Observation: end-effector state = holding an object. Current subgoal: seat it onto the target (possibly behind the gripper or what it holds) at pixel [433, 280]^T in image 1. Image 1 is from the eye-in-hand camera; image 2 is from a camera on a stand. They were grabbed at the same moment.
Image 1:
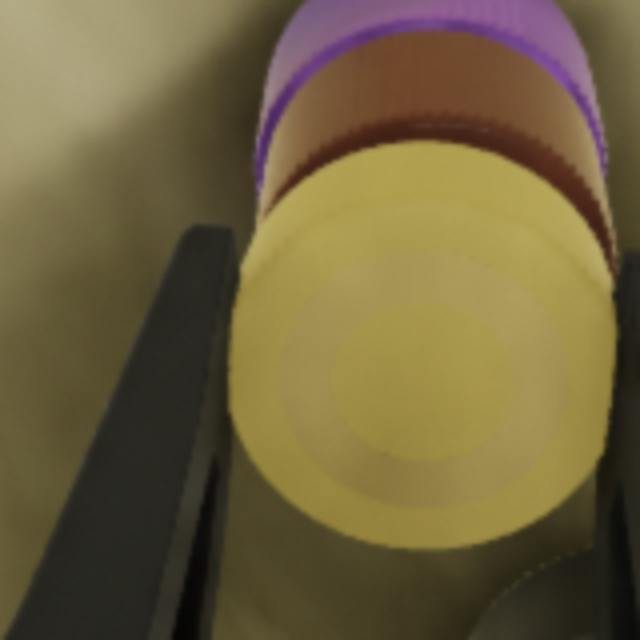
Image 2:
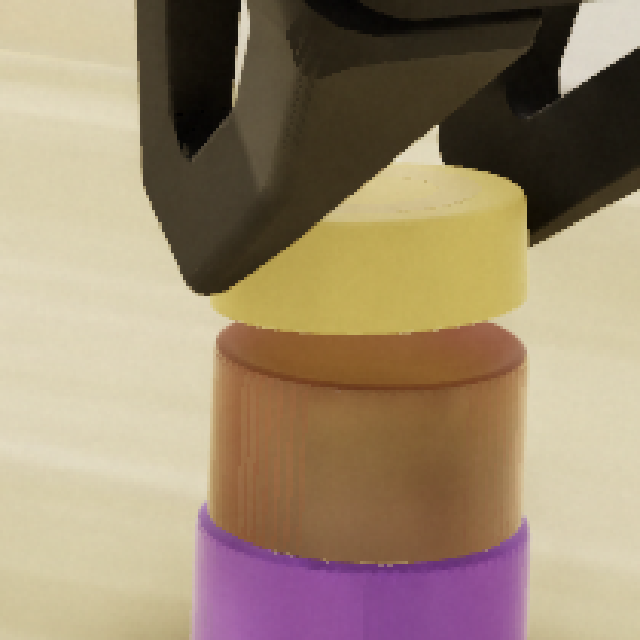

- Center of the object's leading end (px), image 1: (424, 315)
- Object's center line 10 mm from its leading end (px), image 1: (422, 381)
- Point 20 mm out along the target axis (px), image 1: (437, 432)
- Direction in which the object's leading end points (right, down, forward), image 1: [0.05, -0.32, 0.95]
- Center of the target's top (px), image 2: (371, 341)
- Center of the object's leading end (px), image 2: (369, 299)
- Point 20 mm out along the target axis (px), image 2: (379, 131)
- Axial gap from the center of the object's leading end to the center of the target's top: 4 mm
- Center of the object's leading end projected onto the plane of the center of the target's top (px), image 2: (367, 343)
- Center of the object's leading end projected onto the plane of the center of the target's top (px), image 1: (424, 286)
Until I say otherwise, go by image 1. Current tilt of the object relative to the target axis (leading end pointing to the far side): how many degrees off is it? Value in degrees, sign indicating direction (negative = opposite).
+5
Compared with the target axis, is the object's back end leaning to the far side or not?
No
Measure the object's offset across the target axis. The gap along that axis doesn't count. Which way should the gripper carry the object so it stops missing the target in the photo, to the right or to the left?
It should carry it to the right.
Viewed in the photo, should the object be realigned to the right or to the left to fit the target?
Right
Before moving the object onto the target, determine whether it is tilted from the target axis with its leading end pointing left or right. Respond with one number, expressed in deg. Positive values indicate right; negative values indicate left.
+1
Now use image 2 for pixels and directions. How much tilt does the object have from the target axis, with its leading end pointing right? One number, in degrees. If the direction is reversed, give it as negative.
+3
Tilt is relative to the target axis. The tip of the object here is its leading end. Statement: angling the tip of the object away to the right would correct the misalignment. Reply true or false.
false
